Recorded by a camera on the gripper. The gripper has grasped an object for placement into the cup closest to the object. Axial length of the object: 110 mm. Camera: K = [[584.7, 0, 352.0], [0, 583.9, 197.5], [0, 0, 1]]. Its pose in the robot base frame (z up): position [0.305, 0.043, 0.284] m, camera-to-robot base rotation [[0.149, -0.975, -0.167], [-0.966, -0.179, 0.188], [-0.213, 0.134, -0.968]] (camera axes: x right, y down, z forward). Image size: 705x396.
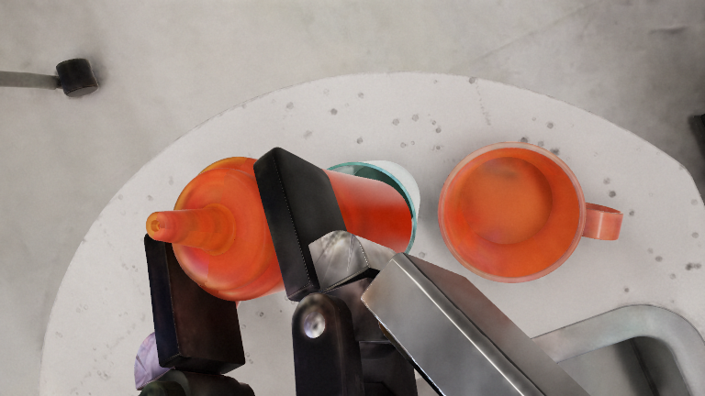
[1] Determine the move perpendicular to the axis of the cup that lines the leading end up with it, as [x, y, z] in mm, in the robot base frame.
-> [-2.0, 6.7, 0.0]

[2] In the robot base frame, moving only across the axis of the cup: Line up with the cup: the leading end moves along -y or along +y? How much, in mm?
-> +y, 6.7 mm

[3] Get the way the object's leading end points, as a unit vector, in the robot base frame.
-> [-0.08, -0.17, -0.98]

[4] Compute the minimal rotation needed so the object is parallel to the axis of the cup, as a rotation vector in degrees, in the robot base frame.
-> [10, -5, 0]

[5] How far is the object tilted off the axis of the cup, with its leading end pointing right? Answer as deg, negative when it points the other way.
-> 9

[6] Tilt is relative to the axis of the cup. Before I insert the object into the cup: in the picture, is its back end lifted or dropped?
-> Lifted

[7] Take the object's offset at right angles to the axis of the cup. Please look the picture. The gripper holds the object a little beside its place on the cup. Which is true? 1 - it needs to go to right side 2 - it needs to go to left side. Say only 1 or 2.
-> 2

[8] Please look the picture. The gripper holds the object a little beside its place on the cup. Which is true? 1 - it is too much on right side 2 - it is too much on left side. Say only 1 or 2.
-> 1

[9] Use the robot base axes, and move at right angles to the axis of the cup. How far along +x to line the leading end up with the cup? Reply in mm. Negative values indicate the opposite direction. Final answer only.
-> -2.0

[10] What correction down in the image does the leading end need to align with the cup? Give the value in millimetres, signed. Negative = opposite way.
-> 1.0

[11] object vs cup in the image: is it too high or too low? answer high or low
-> high
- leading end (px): [369, 224]
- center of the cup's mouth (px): [354, 223]
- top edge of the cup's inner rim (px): [354, 164]
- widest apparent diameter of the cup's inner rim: 117 px
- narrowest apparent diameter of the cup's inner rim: 114 px
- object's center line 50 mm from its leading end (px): [311, 236]
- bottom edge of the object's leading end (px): [367, 270]
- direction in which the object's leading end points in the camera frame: [0.36, -0.02, 0.93]
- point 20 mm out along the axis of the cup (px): [342, 233]
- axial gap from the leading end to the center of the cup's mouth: 6.2 mm
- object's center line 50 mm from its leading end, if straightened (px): [337, 255]
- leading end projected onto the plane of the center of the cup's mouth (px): [372, 221]
